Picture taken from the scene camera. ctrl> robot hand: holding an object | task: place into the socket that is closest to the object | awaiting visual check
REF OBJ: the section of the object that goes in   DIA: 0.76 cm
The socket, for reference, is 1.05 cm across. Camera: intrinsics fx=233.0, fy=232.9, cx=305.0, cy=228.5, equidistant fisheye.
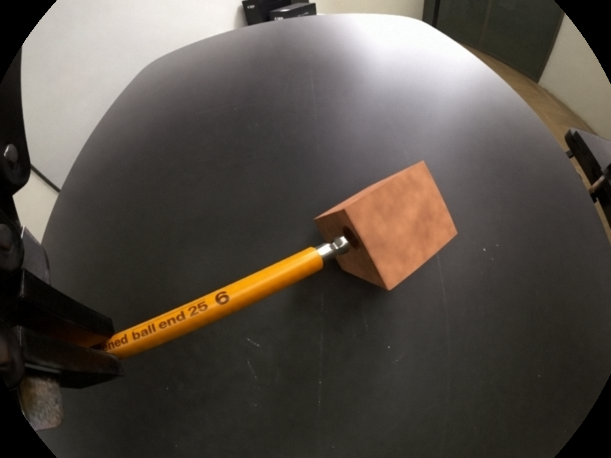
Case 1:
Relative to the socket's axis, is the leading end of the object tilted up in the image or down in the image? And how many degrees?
down, 5°
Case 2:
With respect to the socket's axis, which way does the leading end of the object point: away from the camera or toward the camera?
away
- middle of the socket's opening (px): [351, 238]
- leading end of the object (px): [346, 242]
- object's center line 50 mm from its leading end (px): [200, 312]
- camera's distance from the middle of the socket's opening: 8.1 cm
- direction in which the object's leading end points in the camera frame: [0.85, -0.37, 0.36]
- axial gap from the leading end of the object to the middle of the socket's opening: 3.3 mm
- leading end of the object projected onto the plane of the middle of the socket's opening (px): [354, 237]
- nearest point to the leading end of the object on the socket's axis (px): [343, 243]
